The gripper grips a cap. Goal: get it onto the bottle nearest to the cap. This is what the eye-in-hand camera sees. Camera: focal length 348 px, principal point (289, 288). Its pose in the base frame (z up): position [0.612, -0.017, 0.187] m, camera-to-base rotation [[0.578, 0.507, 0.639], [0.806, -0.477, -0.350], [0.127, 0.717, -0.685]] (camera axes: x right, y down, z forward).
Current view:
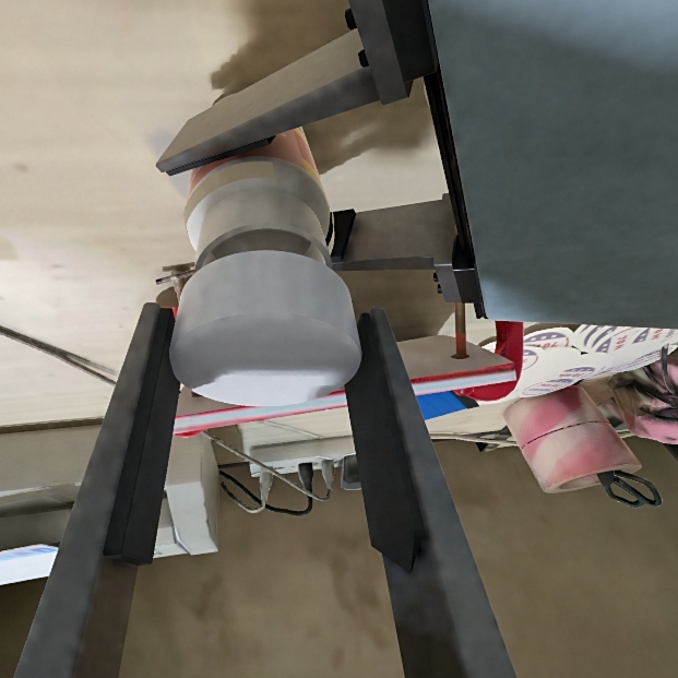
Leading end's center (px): (266, 312)
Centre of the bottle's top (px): (265, 280)
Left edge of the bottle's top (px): (194, 287)
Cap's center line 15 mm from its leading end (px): (266, 354)
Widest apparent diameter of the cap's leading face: 171 px
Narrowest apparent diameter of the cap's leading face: 104 px
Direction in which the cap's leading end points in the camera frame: [-0.04, -0.75, 0.66]
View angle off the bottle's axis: 45°
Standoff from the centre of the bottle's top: 13.9 mm
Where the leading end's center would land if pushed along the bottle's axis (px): (263, 281)
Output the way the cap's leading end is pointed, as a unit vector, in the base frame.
[0.01, 0.10, -1.00]
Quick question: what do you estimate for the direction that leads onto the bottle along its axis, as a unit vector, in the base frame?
[0.00, 0.00, -1.00]
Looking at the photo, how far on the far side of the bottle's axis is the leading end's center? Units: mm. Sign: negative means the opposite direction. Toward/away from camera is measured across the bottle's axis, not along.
0.4
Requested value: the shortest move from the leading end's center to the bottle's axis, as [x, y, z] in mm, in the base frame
[0.0, 0.7, 0.0]
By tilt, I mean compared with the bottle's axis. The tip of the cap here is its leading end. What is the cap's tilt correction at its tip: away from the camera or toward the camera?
The tip needs 3° away from the camera.
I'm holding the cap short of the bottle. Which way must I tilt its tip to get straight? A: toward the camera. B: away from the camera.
B
